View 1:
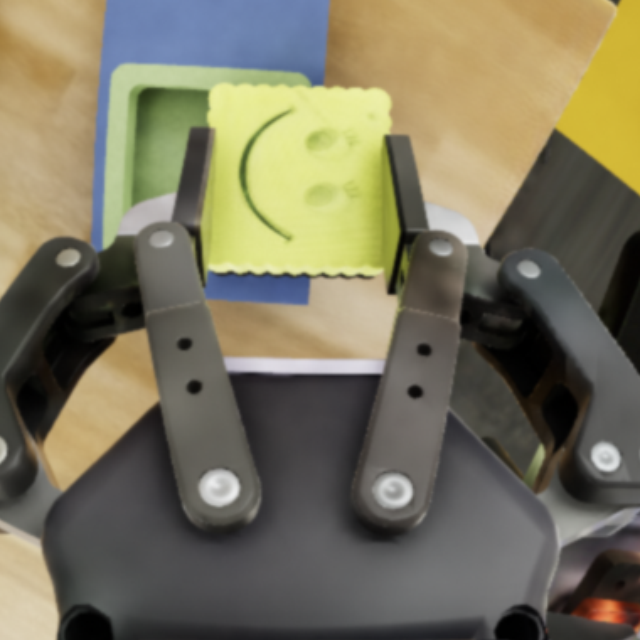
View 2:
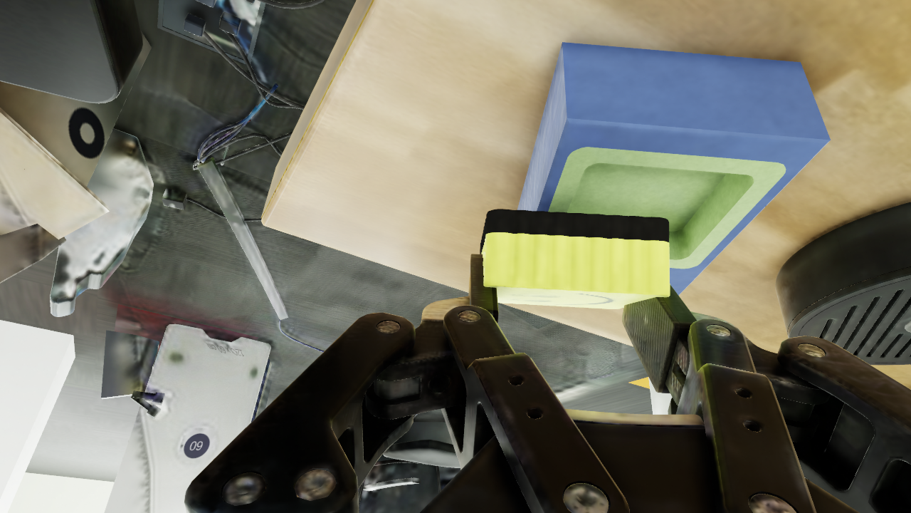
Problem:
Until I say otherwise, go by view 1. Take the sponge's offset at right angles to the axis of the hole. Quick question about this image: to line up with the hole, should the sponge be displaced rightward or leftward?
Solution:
It should be displaced leftward.
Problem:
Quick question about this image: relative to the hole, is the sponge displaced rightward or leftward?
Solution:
It's displaced rightward.
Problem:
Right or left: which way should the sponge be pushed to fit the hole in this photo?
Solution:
It should be pushed to the left.
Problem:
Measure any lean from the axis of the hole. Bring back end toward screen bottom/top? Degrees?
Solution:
Toward screen bottom, 20°
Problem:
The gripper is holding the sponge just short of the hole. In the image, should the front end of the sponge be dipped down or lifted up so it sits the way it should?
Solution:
up
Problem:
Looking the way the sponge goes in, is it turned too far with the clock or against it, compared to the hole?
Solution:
Against it
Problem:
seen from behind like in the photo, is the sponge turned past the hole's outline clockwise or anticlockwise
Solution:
anticlockwise
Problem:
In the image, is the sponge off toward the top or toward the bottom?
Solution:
Bottom
